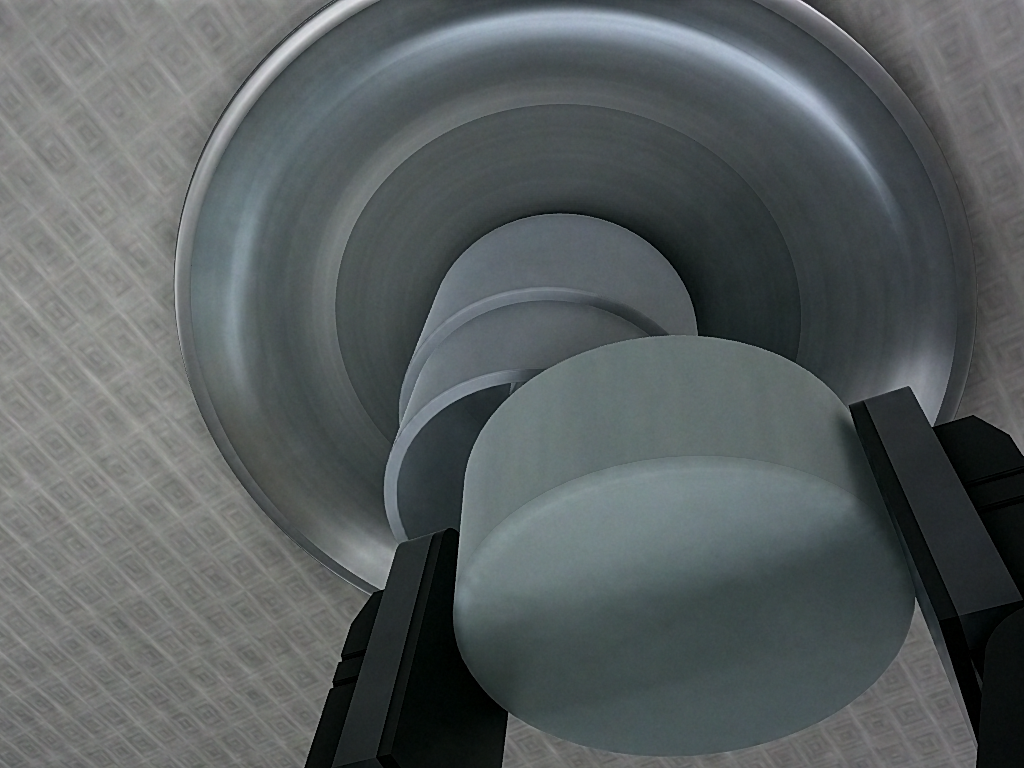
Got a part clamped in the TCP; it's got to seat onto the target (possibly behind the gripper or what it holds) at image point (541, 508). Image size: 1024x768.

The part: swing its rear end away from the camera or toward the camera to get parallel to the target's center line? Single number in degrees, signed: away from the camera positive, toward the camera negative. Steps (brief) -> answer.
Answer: Leading end at [661, 495]
20 mm back along its center line: [678, 619]
If it were straight, that would be at [667, 601]
The difference has a component of 18.0 px away from the camera
At about 6.62 px/mm, that's 18.0 / 6.62 = 2.7 mm
Its rear end leans asin(2.7 / 20) = 8° that way, so its leading end points toward the camera
=> -8
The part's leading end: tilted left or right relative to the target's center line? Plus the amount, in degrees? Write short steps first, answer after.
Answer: Leading end at [661, 495]
20 mm back along its center line: [678, 619]
If it were straight, that would be at [667, 601]
The difference has a component of 13.3 px right
At about 8.91 px/mm, that's 13.3 / 8.91 = 1.5 mm
Its rear end leans asin(1.5 / 20) = 4° that way, so its leading end points left
=> Left, 4°
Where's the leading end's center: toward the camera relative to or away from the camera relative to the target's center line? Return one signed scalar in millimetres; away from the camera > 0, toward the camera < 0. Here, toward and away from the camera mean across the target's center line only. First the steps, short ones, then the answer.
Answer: Leading end at [661, 495], target at [541, 508]
Gap along the axis ≈ 5.2 mm
Pushed straight on, it lands at [660, 472]
Its miss has a component of 42.2 px toward the camera
Scale that way ≈ 5.9 px/mm
Offset = 42.2 / 5.9 = 7.2 mm
=> -7.2
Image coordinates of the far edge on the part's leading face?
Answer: [648, 622]
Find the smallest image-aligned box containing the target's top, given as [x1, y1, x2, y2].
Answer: [382, 369, 703, 627]
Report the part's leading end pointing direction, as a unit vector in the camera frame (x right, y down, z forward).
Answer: [0.02, -0.62, 0.79]
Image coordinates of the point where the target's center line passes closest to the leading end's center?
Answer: [538, 532]
